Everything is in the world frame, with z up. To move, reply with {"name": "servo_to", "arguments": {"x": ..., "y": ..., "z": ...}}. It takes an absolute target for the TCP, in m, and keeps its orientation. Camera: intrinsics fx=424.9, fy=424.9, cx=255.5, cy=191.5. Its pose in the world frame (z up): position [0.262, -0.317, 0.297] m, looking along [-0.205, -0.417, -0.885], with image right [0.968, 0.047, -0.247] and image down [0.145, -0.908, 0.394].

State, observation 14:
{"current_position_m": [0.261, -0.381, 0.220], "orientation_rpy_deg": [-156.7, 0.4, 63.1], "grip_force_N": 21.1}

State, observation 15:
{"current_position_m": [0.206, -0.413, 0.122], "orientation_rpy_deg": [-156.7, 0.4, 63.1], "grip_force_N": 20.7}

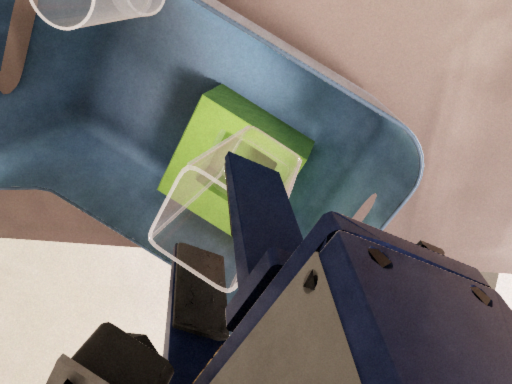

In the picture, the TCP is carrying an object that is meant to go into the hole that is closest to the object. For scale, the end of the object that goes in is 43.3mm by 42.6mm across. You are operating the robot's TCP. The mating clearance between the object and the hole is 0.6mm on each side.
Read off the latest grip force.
20.7 N

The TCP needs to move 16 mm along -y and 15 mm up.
{"name": "servo_to", "arguments": {"x": 0.206, "y": -0.429, "z": 0.137}}

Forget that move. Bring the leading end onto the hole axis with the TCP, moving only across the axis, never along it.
{"name": "servo_to", "arguments": {"x": 0.187, "y": -0.423, "z": 0.122}}
